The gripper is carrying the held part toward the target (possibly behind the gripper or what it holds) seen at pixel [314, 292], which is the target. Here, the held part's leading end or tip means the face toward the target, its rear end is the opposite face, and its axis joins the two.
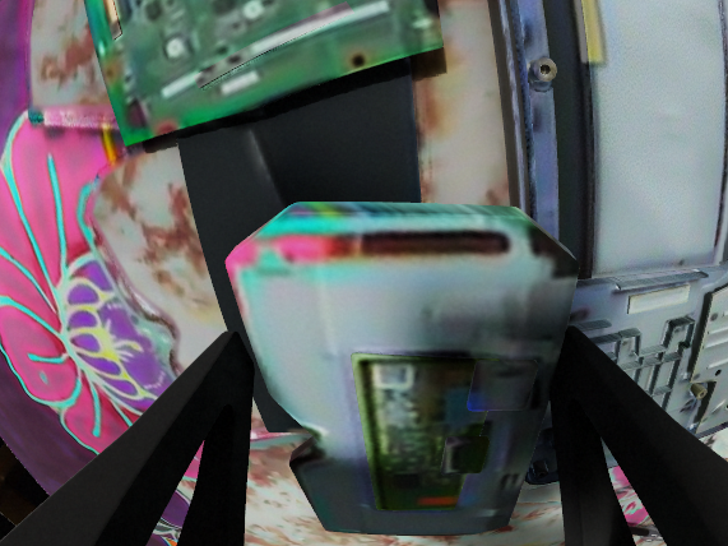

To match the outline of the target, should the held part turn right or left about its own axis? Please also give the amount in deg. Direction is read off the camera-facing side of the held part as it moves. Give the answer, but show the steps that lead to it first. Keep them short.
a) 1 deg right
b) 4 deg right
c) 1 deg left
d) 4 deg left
Across its leading end, its midline runs from x=278, y=417 to x=535, y=419
Matched to the target, that would run from x=280, y=423 to x=536, y=413
So it's rolled about 4° right
=> d
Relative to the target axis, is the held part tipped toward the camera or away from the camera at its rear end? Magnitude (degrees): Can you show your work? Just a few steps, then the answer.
If it were straight, the held part would be seen about 47° from end-on
It's seen about 49° from end-on
Its rear end leans 49 - 47 = 2° away from the camera, so its leading end points toward the camera
=> away, 2 deg
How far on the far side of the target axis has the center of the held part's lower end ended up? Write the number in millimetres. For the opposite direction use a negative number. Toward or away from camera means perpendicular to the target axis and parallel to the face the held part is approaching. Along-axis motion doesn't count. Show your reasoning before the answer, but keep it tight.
Leading end at x=405, y=423, target at x=314, y=292
Gap along the axis ≈ 31.7 mm
Pushed straight on, it lands at x=404, y=350
Its miss has a component of 43.0 px away from the camera
Scale that way ≈ 2.72 px/mm
Offset = 43.0 / 2.72 = 15.8 mm
=> 15.8
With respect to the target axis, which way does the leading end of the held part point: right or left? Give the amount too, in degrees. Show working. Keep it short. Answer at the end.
Leading end at x=405, y=423
10 mm back along its center line: x=404, y=454
If it were straight, that would be at x=406, y=453
The difference has a component of 1.4 px left
At about 4.16 px/mm, that's 1.4 / 4.16 = 0.3 mm
Its rear end leans asin(0.3 / 10) = 2° that way, so its leading end points right
=> right, 2 deg
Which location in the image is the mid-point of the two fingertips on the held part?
x=399, y=348
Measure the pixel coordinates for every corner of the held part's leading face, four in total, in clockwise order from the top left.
x=226, y=206, x=578, y=202, x=503, y=521, x=317, y=519
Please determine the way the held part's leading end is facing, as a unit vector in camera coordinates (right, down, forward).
[0.02, -0.45, 0.89]
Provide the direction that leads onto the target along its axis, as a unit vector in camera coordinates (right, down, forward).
[-0.02, -0.43, 0.90]
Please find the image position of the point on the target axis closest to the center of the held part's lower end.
x=289, y=357
